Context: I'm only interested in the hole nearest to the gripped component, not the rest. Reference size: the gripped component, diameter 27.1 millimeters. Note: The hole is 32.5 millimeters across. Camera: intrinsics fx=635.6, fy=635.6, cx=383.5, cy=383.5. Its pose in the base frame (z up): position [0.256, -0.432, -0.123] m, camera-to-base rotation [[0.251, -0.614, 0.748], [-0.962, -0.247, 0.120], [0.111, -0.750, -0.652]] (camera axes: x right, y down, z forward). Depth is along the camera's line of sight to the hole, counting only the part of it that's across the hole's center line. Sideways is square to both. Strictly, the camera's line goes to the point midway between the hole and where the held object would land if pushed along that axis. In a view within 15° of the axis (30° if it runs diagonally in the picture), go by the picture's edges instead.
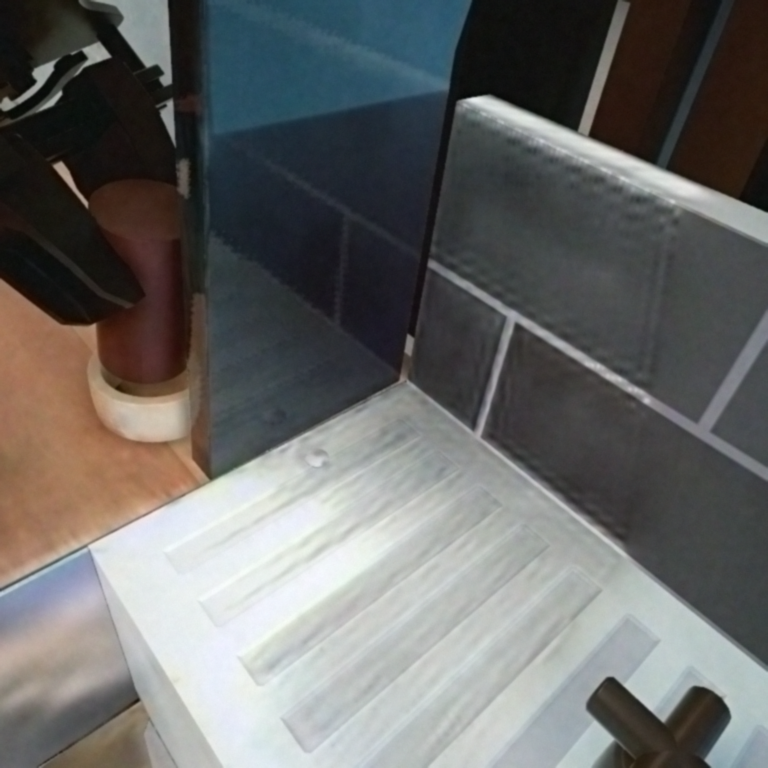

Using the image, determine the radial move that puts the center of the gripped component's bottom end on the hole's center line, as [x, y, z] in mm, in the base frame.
[3.2, -0.9, 0.0]
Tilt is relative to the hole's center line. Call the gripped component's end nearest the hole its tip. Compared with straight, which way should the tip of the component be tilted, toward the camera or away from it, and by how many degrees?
Toward the camera, 8°
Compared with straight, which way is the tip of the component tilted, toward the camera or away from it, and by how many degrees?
Away from the camera, 8°
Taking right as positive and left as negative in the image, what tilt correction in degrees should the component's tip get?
7°
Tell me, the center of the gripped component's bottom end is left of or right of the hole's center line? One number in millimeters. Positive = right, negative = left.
-2.6
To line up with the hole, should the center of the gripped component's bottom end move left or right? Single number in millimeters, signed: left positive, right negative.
-2.6
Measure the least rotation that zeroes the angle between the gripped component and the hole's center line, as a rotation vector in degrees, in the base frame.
[-10, 2, 0]
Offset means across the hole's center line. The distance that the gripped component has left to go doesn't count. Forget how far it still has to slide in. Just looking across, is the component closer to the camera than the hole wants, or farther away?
closer
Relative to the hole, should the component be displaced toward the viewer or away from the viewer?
Away from the viewer
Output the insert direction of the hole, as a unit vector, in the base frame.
[0.00, 0.00, -1.00]
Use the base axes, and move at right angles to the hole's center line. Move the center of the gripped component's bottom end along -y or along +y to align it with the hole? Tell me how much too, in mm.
0.9 mm -y
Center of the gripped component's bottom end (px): (146, 351)
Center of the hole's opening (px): (156, 361)
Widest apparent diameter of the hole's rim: 111 px
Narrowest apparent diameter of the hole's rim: 66 px
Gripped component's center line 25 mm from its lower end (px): (146, 288)
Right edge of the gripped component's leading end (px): (192, 349)
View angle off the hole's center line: 51°
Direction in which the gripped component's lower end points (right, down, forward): [-0.27, 0.67, 0.69]
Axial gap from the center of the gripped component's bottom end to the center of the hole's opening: 5.9 mm
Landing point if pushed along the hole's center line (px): (148, 366)
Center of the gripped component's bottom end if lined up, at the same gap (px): (154, 346)
